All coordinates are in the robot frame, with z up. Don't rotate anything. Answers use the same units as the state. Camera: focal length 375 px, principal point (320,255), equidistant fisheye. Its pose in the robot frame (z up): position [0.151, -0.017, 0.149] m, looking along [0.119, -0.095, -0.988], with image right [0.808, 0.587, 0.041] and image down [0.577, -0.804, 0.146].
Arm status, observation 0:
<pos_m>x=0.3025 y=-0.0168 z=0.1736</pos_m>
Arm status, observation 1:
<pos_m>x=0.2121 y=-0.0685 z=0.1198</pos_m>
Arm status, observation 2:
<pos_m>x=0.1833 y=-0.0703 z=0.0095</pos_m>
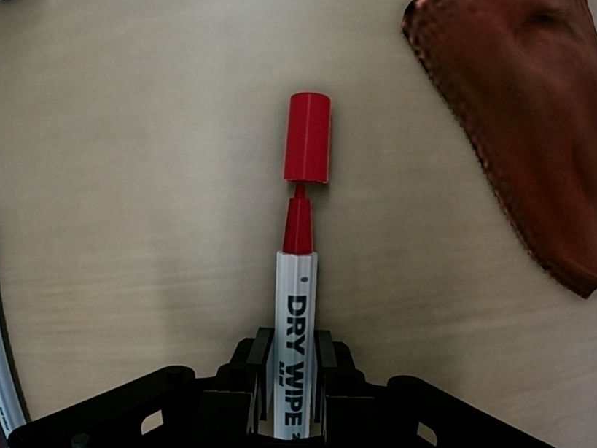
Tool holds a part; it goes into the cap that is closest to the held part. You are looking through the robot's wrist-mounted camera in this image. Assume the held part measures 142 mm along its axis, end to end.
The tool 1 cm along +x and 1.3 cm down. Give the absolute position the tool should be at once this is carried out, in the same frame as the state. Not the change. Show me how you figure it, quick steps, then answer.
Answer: Now at x=0.1833 y=-0.0703 z=0.0095
Move by x=0.0100 y=0.0000 z=-0.0130
x: 0.1833 + 0.0100 = 0.1933
y: -0.0703 + 0.0000 = -0.0703
z: 0.0095 - 0.0130 = -0.0035
Answer: x=0.1933 y=-0.0703 z=-0.0035
